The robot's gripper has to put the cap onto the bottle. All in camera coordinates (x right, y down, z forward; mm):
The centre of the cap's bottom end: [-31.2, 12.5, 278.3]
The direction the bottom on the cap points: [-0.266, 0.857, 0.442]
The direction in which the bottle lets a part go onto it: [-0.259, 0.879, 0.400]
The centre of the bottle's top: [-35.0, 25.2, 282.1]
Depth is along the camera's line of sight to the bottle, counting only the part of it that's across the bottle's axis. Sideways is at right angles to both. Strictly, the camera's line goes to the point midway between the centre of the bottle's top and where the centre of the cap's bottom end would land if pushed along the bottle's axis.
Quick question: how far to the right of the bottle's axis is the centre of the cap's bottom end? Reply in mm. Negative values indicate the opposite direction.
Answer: 0.2
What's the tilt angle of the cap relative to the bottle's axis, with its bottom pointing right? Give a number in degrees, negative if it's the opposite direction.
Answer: 0
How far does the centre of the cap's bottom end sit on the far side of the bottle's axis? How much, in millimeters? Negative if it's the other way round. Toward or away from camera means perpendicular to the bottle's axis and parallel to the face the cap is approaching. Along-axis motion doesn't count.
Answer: 1.8
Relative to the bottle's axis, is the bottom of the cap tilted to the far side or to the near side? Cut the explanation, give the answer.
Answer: Far side
